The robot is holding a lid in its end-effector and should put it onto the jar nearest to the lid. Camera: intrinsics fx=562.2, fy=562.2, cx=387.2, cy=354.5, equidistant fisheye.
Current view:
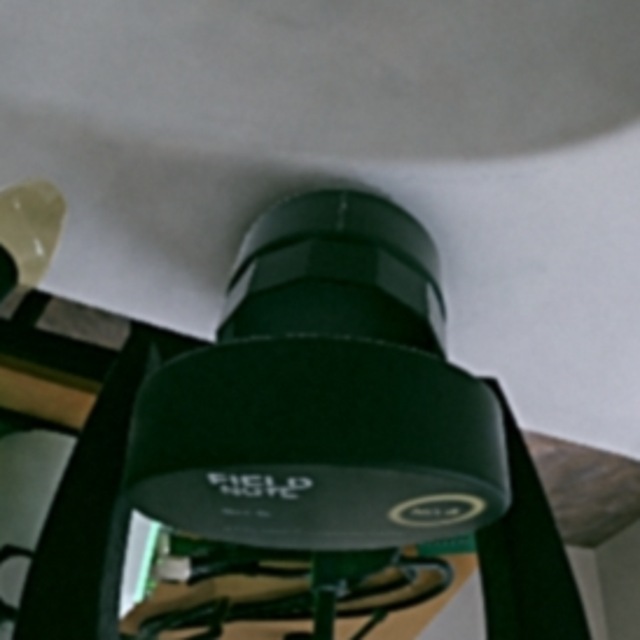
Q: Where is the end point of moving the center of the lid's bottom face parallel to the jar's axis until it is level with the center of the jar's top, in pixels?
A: [332, 301]
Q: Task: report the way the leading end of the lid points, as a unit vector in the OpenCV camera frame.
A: [-0.03, -0.88, 0.48]
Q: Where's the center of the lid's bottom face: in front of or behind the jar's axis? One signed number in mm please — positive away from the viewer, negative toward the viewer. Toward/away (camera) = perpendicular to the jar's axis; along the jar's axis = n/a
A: -25.3
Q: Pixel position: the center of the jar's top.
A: [328, 369]
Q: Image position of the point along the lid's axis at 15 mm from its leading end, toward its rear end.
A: [315, 497]
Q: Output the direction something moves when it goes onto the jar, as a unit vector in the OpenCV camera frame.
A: [0.02, -0.72, 0.69]
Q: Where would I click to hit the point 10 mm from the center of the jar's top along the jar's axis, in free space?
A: [325, 397]
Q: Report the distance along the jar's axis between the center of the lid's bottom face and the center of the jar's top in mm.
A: 38.0 mm
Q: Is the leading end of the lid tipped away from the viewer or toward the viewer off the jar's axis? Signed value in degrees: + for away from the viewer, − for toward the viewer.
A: -14
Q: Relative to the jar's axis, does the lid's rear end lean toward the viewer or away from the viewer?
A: Away
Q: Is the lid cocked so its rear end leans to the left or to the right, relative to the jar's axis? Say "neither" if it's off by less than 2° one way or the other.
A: Right
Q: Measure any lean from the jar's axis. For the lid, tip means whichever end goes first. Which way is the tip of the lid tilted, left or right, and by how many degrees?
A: Left, 5 degrees
